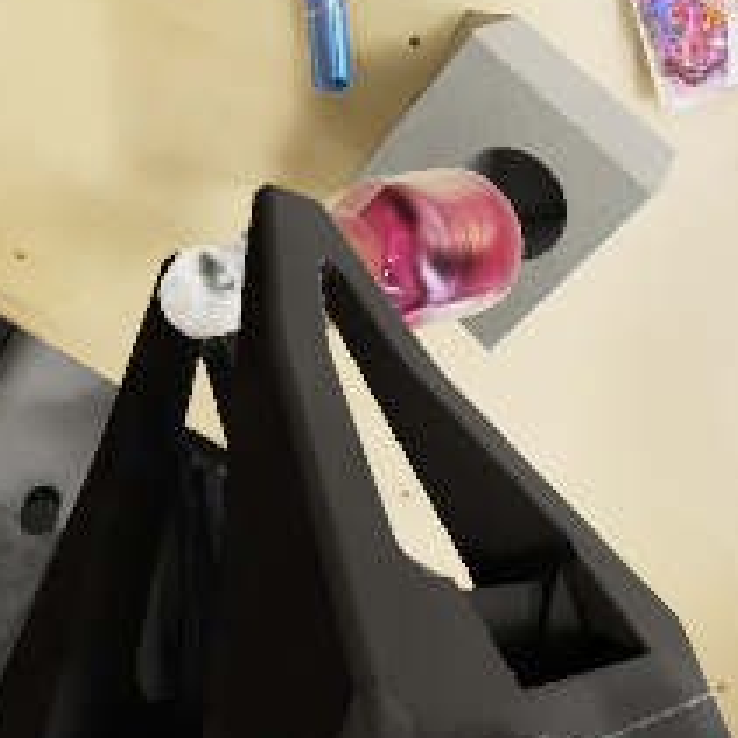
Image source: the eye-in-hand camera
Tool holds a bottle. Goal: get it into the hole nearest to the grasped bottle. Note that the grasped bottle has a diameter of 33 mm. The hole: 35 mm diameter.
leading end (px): [465, 237]
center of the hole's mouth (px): [508, 204]
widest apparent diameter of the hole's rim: 122 px
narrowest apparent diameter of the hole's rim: 104 px
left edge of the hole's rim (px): [453, 194]
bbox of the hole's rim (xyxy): [453, 147, 566, 261]
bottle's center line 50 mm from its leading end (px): [339, 263]
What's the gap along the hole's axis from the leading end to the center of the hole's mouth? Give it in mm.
Unclear at this size: about 48 to 74 mm. A closer look would help.
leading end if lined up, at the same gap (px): [443, 268]
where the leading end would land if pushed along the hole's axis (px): [526, 178]
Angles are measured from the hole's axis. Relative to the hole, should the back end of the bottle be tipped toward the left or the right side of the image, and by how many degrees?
Toward the right side, 9 degrees
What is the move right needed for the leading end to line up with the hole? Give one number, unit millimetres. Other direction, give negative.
-5.5
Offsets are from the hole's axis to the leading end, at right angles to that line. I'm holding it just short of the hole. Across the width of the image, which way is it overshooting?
To the right.
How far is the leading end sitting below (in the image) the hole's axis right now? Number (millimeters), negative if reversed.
-9.0
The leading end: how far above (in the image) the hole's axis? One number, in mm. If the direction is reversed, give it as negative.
9.0
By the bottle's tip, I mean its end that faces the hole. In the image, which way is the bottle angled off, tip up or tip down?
Tip down
